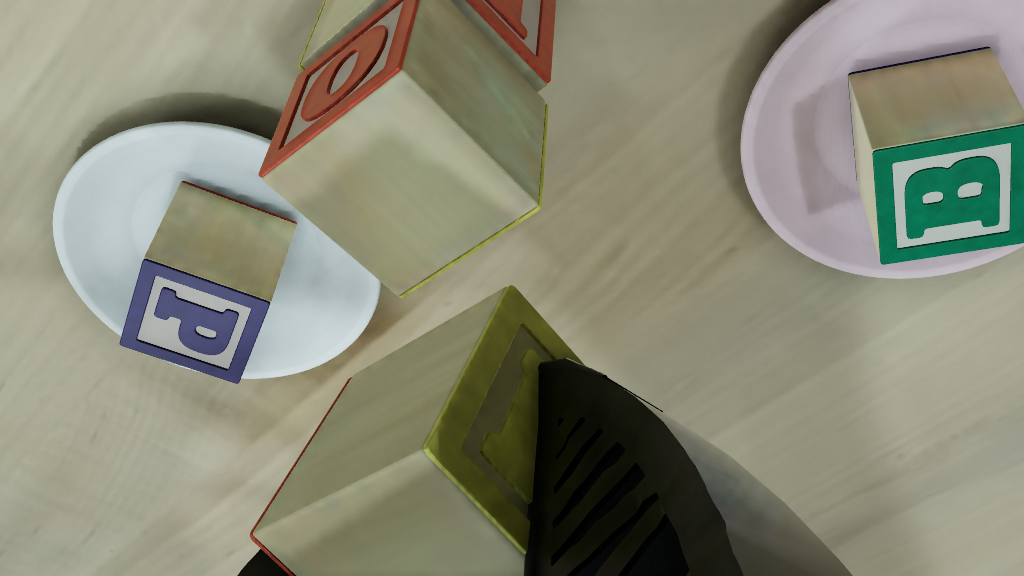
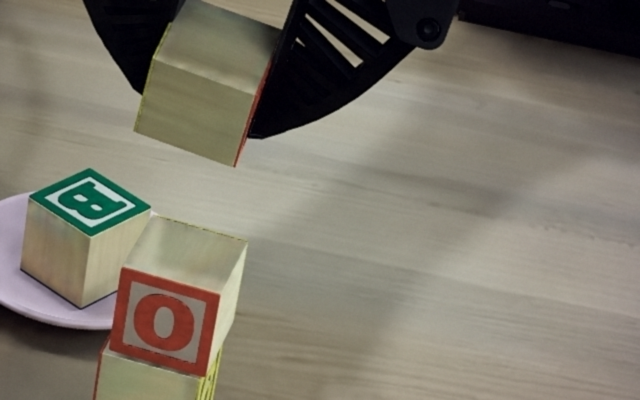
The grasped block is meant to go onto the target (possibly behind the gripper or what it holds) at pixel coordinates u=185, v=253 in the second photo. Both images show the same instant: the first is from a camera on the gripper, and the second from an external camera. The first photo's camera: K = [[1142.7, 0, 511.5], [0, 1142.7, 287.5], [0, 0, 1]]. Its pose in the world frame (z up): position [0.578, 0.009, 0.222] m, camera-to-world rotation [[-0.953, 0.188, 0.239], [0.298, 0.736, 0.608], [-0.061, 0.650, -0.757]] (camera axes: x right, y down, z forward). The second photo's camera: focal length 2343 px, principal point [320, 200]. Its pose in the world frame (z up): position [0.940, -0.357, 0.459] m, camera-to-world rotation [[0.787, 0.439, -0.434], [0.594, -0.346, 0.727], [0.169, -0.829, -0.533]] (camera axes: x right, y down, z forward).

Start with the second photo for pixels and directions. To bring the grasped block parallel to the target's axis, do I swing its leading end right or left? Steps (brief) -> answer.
Leading end at [198, 117]
20 mm back along its center line: [213, 66]
If it were straight, that would be at [208, 56]
The difference has a component of 6.1 px right
At about 3.63 px/mm, that's 6.1 / 3.63 = 1.7 mm
Its tail end leans asin(1.7 / 20) = 5° that way, so its leading end points left
Answer: Right
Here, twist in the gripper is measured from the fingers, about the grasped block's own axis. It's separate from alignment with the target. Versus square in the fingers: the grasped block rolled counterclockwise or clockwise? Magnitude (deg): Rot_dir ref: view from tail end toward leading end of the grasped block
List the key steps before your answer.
Across its leading end, its midline runs from [148, 99] to [248, 135]
Square in the fingers, that would run from [148, 98] to [248, 136]
So it's rolled about 2° counterclockwise
Answer: Counterclockwise, 2°
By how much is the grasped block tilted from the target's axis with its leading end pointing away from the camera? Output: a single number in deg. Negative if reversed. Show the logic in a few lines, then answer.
If it were straight, the grasped block would be seen about 59° from end-on
It's seen about 46° from end-on
Its tail end leans 59 - 46 = 13° toward the camera, so its leading end points away from the camera
Answer: 13
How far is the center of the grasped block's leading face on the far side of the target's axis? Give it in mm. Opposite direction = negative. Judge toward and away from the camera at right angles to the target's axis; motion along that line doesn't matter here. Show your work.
The second photo: leading end at [198, 117], target at [185, 253]
The first photo: leading end at [500, 411], target at [399, 192]
Let g be the gap along the axis, d the offset away from the second photo's camera, and s the offset to the right in the second photo
s ≈ -2.8 mm
In the second photo it looks 38.3 mm out along the axis: 0.83 g + 0.56 d = 38.3
In the first photo it looks 18.7 mm across the axis (right is positive): 0.91 d - 0.41 s = 18.7
Solving: g = 33.1 mm, d = 19.3 mm
Answer: 19.3
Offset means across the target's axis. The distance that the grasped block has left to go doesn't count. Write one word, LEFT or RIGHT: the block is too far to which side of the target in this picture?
LEFT
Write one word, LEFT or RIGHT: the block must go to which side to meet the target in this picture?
RIGHT
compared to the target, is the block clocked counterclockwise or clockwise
counterclockwise
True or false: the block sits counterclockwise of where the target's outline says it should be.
True.
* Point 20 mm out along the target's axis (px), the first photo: [379, 281]
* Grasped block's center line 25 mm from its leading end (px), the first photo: [433, 556]
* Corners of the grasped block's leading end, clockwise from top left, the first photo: [349, 376], [511, 281], [660, 448], [490, 520]
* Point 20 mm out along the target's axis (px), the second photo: [195, 194]
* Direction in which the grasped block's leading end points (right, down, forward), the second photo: [-0.24, 0.67, 0.70]
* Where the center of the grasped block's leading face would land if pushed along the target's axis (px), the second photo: [182, 215]
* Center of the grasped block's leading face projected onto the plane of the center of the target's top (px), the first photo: [515, 249]
